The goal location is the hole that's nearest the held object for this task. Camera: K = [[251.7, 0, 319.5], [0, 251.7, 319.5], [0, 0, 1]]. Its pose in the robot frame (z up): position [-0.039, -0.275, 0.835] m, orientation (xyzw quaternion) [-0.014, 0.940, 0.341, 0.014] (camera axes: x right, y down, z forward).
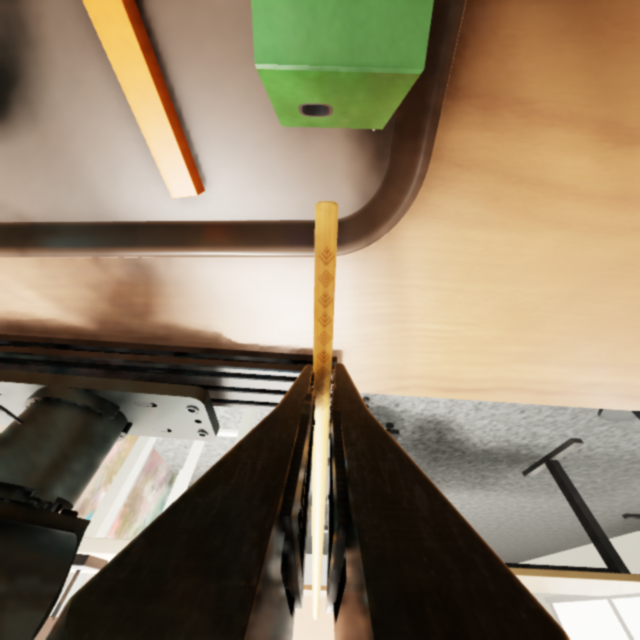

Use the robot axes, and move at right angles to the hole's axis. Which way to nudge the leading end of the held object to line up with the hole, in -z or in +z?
-z
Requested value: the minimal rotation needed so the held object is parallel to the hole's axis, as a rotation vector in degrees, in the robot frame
[-1, 0, 0]
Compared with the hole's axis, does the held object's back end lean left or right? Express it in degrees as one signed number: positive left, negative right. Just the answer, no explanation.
0
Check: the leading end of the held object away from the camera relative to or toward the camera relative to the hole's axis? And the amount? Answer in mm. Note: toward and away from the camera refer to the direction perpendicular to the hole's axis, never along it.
Toward, 4 mm
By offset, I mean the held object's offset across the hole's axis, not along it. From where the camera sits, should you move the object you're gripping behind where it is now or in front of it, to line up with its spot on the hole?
Behind
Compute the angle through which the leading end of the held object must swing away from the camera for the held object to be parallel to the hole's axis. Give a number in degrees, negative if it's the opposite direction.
-1
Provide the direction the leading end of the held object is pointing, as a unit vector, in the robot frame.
[0.01, -0.95, -0.33]
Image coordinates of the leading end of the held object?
[326, 201]
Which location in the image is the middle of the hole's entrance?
[315, 110]
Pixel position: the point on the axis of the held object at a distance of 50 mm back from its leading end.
[322, 351]
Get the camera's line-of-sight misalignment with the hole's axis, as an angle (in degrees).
72°
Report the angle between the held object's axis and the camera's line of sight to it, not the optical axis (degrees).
86°
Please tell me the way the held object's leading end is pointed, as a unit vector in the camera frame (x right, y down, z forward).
[0.02, -0.93, -0.36]
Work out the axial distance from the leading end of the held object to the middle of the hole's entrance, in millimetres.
23 mm
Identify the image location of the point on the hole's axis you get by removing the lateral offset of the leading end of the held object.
[314, 202]
